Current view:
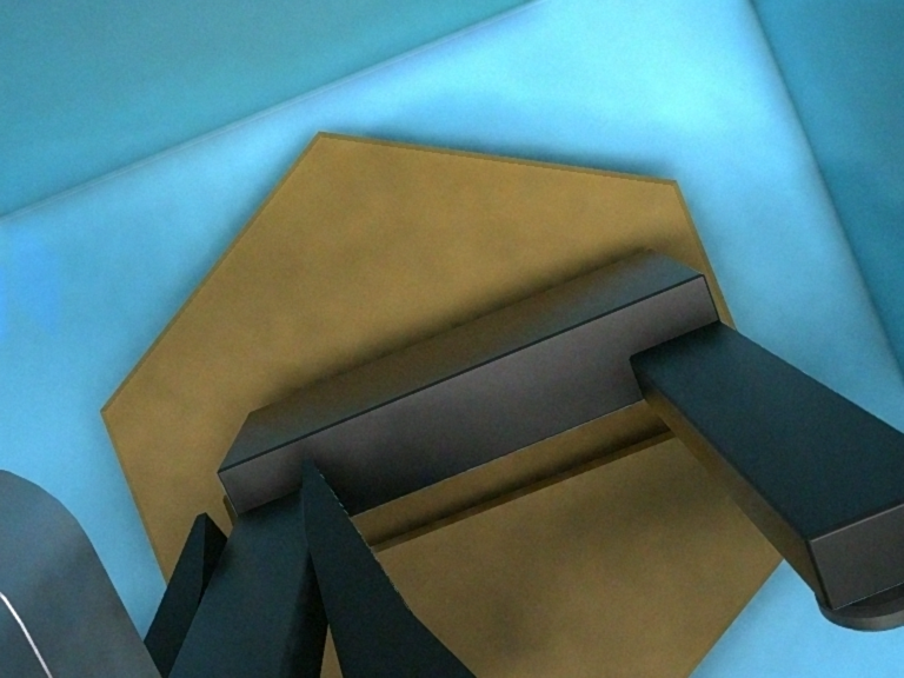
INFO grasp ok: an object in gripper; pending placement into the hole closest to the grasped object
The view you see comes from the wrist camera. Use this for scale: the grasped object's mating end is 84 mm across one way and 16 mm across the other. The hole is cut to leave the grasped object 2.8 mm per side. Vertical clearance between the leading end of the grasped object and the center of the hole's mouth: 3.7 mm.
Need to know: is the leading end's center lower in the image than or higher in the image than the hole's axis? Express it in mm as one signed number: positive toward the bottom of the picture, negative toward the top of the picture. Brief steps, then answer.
Leading end at (463, 367), hole at (450, 465)
Gap along the axis ≈ 3.7 mm
Pushed straight in, it lands at (464, 367)
Its miss has a component of 98.1 px toward the top of the picture
Scale that way ≈ 5.08 px/mm
Offset = 98.1 / 5.08 = 19.3 mm
So: -19.3

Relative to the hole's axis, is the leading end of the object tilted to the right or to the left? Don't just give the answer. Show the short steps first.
Leading end at (463, 367)
50 mm back along its center line: (483, 449)
If it were straight, that would be at (450, 374)
The difference has a component of 33.2 px to the right
At about 6.95 px/mm, that's 33.2 / 6.95 = 4.8 mm
Its rear end leans asin(4.8 / 50) = 6° that way, so its leading end points to the left
So: left

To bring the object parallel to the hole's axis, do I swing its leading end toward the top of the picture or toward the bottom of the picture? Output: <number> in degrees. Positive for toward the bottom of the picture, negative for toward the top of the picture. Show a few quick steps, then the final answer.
Leading end at (463, 367)
50 mm back along its center line: (483, 449)
If it were straight, that would be at (450, 374)
The difference has a component of 75.4 px toward the bottom of the picture
At about 6.96 px/mm, that's 75.4 / 6.96 = 10.8 mm
Its rear end leans asin(10.8 / 50) = 12° that way, so its leading end points toward the top of the picture
So: 12

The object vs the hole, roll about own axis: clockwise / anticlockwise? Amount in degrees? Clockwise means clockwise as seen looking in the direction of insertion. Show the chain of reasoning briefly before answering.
Across its leading end, its midline runs from (264, 449) to (666, 285)
Matched to the hole, that would run from (263, 447) to (667, 287)
So it's rolled about 1° anticlockwise
So: 1 deg anticlockwise
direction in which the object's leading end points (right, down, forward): [-0.05, -0.21, 0.98]
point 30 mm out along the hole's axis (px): (440, 486)
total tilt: 14 deg
